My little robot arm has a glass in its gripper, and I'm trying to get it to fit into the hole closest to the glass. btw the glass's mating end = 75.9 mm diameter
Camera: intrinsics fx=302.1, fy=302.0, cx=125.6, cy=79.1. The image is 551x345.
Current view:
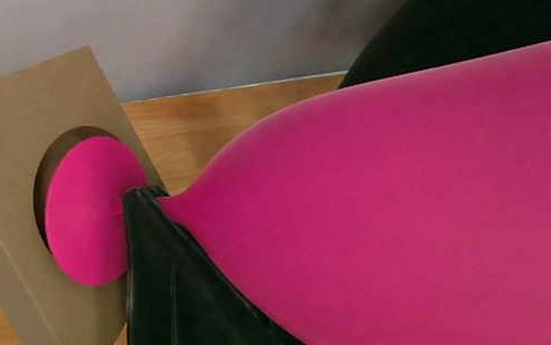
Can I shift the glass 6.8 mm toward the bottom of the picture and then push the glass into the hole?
Not yet. That move goes the wrong way. Tilt the glass's rear end 6 degrees toward the top of the picture, pivoting on its leading end. Shift the glass 6.8 mm toward the top of the picture. Then guide it straight in.
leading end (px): (103, 204)
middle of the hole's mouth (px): (96, 193)
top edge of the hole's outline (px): (89, 125)
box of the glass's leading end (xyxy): [43, 137, 147, 284]
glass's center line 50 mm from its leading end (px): (176, 208)
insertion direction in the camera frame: [-0.69, 0.35, 0.63]
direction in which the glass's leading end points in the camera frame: [-0.72, 0.24, 0.65]
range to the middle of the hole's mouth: 19.0 cm
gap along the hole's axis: 6.0 mm
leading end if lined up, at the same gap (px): (103, 192)
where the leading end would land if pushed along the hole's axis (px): (96, 205)
